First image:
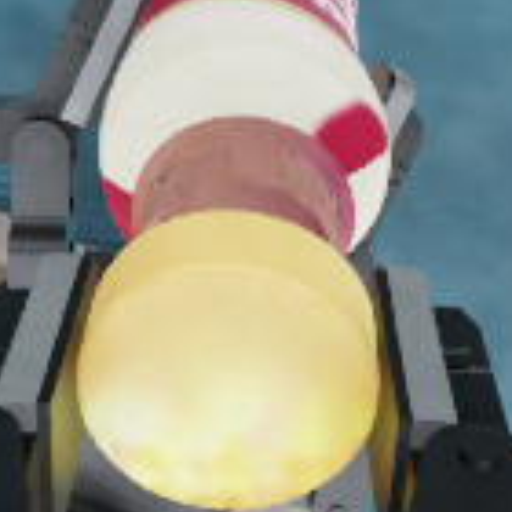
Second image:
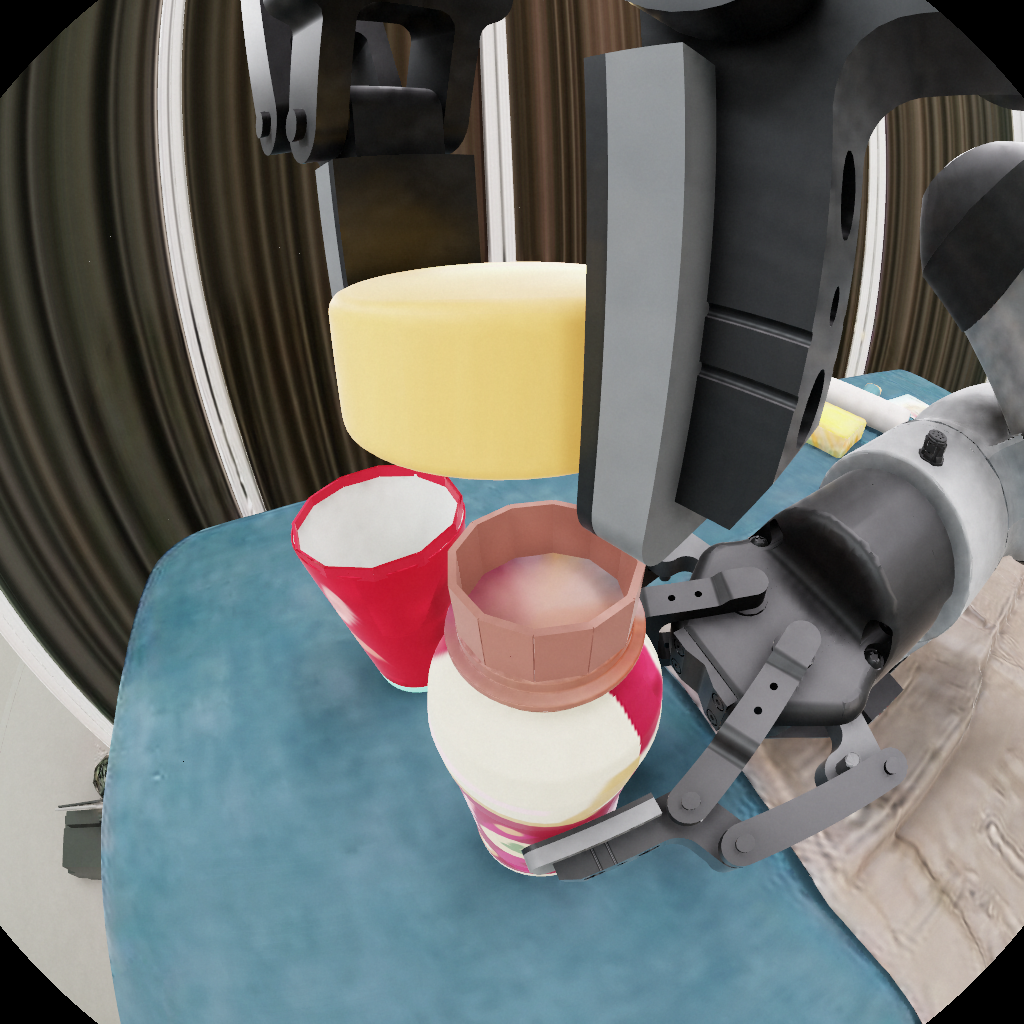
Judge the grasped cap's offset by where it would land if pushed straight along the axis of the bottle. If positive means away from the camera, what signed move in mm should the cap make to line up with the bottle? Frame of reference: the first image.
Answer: +7.6 mm
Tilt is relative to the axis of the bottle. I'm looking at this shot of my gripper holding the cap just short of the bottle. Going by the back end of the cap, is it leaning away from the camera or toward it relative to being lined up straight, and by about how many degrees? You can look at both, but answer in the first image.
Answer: Away from the camera, 3°
